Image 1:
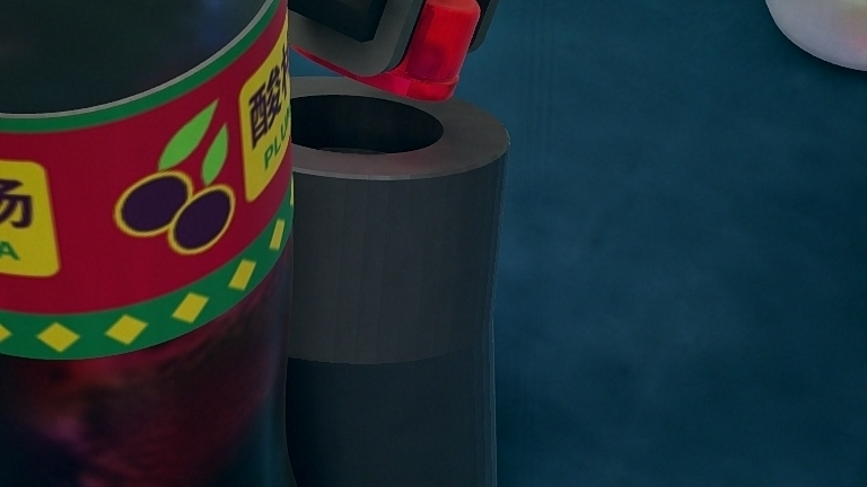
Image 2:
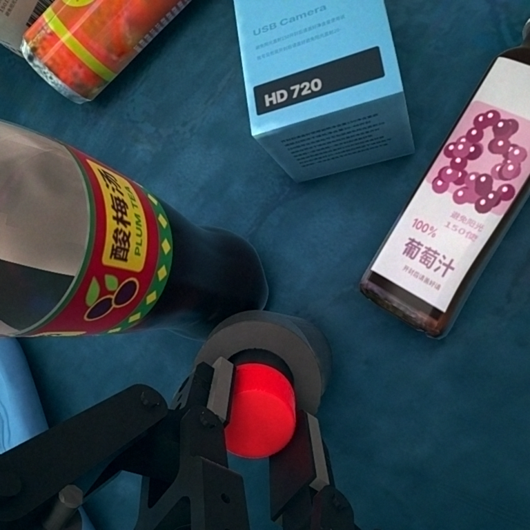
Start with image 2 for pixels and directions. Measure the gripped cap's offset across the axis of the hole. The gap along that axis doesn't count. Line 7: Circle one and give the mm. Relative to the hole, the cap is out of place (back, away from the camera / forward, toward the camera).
Back, away from the camera, 1.7 mm

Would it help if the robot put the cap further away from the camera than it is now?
No

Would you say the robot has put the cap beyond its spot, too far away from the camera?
Yes

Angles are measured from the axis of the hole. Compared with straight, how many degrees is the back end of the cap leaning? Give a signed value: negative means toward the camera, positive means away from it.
+16°

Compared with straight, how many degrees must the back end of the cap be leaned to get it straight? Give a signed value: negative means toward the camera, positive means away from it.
-16°
